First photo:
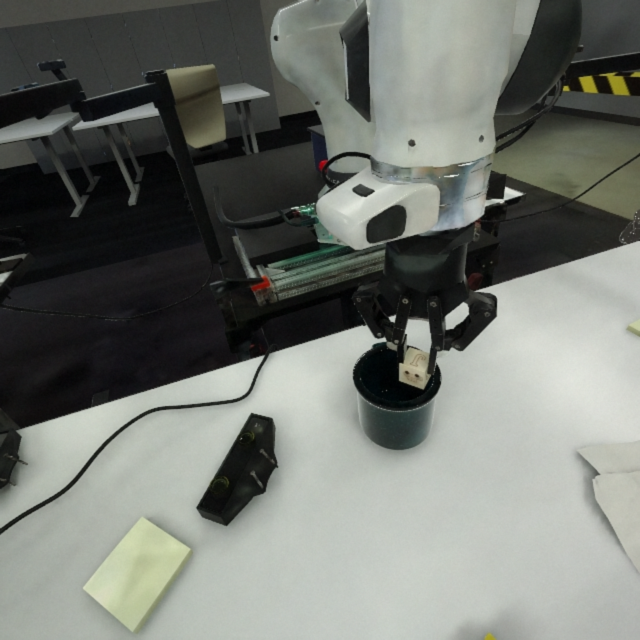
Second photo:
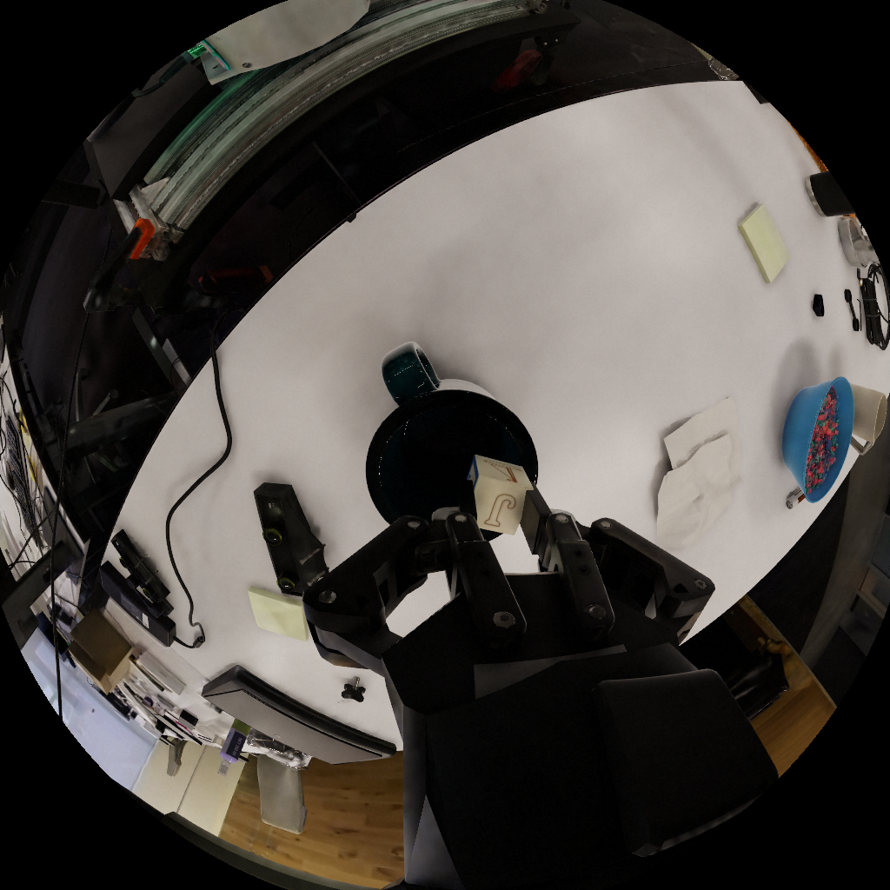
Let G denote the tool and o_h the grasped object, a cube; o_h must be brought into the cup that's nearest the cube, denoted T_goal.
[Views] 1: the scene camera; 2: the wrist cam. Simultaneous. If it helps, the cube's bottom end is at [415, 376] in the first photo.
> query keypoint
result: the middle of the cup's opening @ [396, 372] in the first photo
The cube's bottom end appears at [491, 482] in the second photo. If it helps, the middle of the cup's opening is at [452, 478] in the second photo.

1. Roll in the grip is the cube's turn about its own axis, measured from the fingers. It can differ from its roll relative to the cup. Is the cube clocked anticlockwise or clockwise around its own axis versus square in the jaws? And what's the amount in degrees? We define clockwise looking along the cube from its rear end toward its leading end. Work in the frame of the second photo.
13 deg clockwise
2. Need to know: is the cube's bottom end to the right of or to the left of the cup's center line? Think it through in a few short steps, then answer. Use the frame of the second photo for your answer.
Leading end at [491, 482], cup at [452, 478]
Gap along the axis ≈ 0.6 mm
Pushed straight in, it lands at [491, 482]
Its miss has a component of 38.0 px to the right
Scale that way ≈ 1.71 px/mm
Offset = 38.0 / 1.71 = 22.2 mm
Final answer: right
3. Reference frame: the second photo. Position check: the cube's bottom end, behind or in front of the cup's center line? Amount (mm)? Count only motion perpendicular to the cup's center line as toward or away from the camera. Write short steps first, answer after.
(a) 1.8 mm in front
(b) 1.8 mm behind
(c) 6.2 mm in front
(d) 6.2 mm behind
The second photo: leading end at [491, 482], cup at [452, 478]
The first photo: leading end at [415, 376], cup at [396, 372]
Let g be the gap along the axis, d the offset away from the second photo's camera, and s the offset to the right in the second photo
s ≈ 22.2 mm
In the second photo it looks 2.9 mm out along the axis: 0.41 g + 0.9 d - 0.13 s = 2.9
In the first photo it looks -3.5 mm out along the axis: 0.68 g - 0.73 d + 0.03 s = -3.5
Solving: g = 0.5 mm, d = 6.2 mm
Final answer: d
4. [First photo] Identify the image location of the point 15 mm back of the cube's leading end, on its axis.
[416, 367]
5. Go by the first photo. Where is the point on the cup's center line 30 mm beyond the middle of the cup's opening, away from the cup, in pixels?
[396, 354]
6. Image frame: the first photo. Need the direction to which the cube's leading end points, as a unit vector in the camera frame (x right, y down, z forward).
[0.13, 0.77, 0.62]
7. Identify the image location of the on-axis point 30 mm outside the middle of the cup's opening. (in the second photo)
[452, 503]
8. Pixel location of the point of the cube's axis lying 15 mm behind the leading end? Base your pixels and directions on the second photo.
[494, 494]
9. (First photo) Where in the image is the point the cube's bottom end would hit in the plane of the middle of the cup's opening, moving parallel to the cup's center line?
[415, 377]
